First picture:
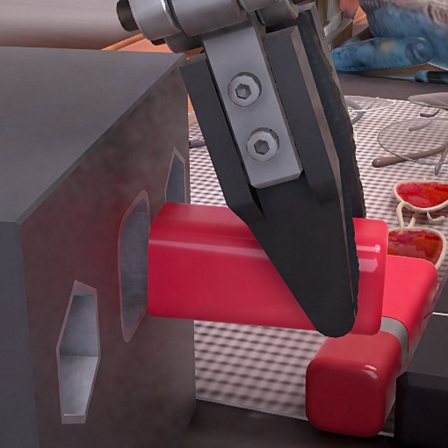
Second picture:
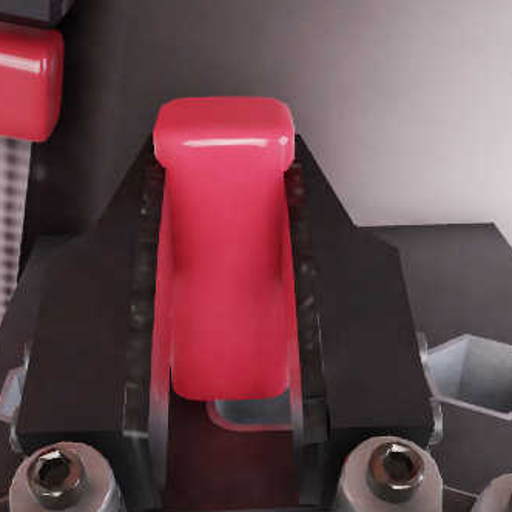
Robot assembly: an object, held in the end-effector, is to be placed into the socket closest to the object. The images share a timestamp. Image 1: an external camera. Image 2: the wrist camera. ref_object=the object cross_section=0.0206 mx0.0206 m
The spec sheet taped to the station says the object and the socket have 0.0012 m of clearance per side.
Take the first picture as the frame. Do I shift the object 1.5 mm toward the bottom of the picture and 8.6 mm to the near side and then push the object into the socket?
No. Swing the object's back end 2.3 degrees toward the top of the picture, pivoting on its leading end. Then make that move, and guide it straight in.

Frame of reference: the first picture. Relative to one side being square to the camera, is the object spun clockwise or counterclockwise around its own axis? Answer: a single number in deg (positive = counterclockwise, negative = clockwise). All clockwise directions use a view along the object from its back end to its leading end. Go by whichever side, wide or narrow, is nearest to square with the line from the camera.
21.4
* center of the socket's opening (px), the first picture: [136, 264]
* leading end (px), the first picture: [159, 258]
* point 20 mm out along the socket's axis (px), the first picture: [237, 269]
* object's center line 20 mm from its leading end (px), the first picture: [257, 266]
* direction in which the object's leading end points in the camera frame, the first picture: [-1.00, -0.09, 0.04]
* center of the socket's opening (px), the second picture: [278, 381]
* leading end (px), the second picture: [230, 365]
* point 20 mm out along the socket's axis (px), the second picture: [279, 287]
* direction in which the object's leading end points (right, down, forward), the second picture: [0.00, 0.86, 0.51]
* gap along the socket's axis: 2.7 mm
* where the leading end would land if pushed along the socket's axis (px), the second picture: [231, 377]
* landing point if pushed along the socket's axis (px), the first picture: [146, 257]
